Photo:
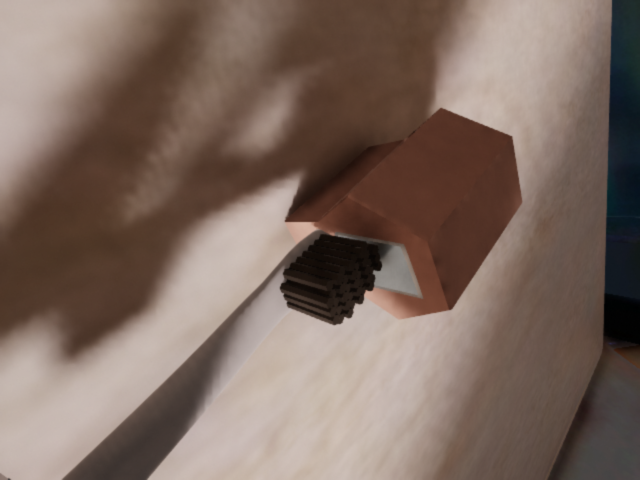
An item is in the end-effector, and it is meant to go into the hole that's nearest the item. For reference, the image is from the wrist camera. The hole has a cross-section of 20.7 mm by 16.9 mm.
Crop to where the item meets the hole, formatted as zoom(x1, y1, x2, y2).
zoom(190, 90, 530, 430)
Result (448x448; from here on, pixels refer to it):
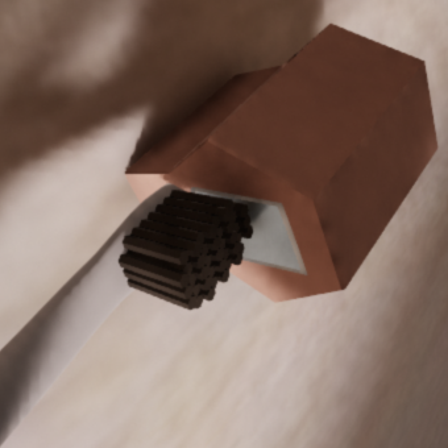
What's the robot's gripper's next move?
Swing the item's rear end 5.7° to the far side, pivoting on its leading end. Twist it 6.9° counterclockwise, as seen from its rear end. Shift the item 7.3 mm right and 6.6 mm to the far side. Then slide it straight in.
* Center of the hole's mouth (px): (244, 230)
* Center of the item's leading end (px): (215, 205)
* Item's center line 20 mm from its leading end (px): (147, 278)
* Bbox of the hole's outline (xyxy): [191, 190, 301, 272]
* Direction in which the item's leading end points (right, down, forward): [0.59, -0.57, 0.57]
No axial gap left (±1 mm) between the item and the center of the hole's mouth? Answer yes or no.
No
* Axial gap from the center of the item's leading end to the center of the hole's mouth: 4.4 mm
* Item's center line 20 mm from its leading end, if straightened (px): (143, 281)
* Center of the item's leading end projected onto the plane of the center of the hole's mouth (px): (228, 190)
